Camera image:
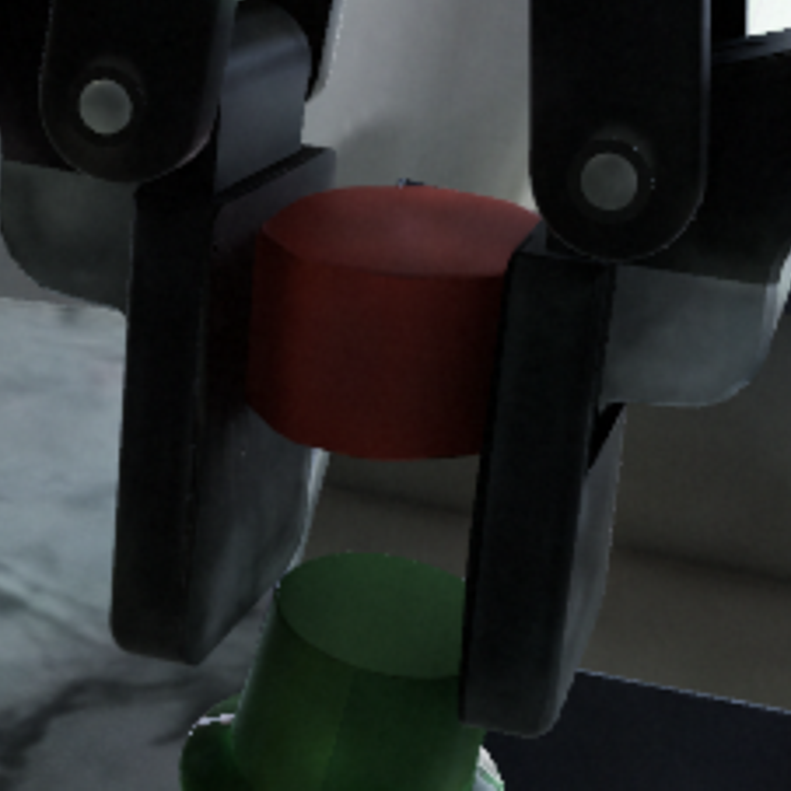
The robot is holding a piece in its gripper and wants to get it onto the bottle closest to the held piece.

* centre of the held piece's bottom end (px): (399, 396)
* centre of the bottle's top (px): (394, 611)
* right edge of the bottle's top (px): (510, 638)
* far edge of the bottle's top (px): (408, 556)
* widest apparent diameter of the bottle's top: 238 px
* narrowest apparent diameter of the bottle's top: 119 px
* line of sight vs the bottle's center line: 62°
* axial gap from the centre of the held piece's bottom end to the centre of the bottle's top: 20.6 mm
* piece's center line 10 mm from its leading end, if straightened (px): (433, 279)
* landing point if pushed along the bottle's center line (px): (331, 632)
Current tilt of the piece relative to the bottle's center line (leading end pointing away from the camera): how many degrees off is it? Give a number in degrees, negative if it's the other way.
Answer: 4
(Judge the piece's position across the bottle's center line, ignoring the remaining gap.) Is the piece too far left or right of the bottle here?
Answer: left
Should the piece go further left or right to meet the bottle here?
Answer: right
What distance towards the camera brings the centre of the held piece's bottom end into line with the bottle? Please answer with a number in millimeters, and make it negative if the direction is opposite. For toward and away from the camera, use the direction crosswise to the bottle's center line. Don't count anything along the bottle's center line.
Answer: -5.7
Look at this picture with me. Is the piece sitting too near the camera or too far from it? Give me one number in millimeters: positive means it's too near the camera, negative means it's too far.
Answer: +5.7 mm
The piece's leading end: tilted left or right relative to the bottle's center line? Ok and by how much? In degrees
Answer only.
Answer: 11° right
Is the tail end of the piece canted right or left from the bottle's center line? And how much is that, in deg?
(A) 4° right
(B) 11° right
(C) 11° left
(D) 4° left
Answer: C
